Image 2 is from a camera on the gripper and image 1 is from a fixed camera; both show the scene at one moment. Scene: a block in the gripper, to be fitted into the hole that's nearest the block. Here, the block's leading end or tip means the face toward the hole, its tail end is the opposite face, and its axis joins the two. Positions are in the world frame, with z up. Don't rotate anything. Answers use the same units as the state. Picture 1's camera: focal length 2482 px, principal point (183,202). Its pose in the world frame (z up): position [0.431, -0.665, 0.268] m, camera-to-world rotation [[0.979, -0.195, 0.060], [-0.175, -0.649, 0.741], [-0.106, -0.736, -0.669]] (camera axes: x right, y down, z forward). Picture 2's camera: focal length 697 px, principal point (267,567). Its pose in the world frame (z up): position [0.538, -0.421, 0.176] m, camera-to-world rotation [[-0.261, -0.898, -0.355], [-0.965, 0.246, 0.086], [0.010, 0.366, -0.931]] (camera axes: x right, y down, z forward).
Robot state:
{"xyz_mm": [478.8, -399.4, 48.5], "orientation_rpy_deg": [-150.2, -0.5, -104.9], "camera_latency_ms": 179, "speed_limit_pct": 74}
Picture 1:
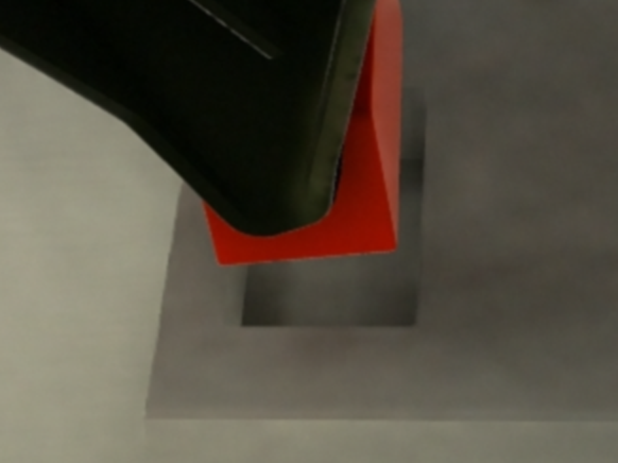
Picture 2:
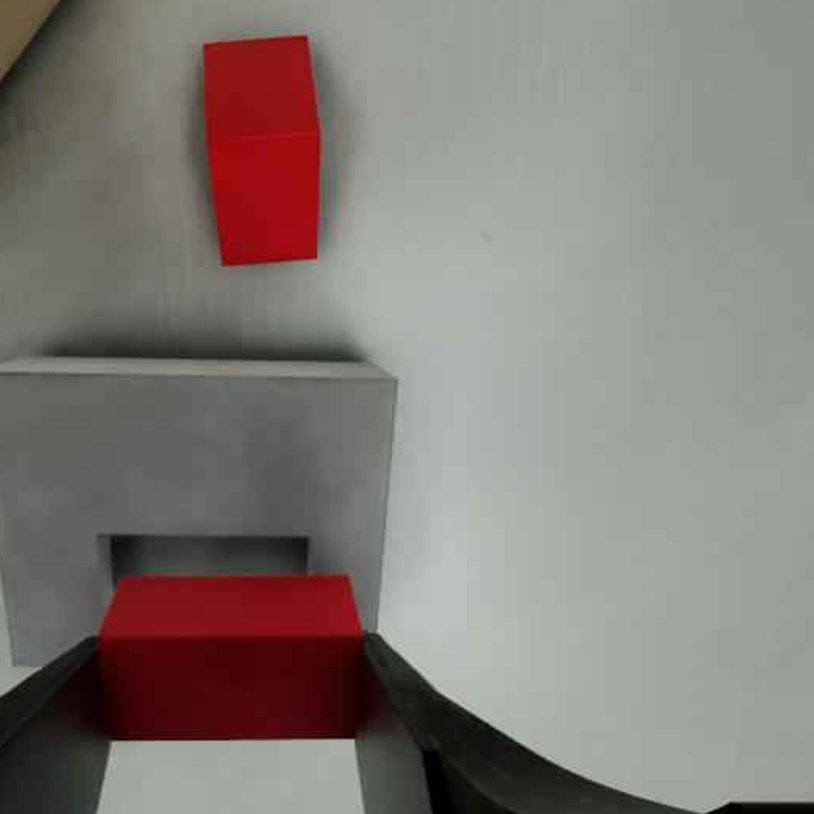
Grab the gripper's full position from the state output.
[478.8, -399.4, 48.5]
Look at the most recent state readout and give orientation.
[-150.2, -0.5, -104.9]
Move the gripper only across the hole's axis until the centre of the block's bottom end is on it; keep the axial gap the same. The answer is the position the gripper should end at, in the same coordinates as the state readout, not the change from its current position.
[481.5, -391.5, 48.5]
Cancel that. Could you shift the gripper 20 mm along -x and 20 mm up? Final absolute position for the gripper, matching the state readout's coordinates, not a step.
[458.8, -399.4, 68.5]
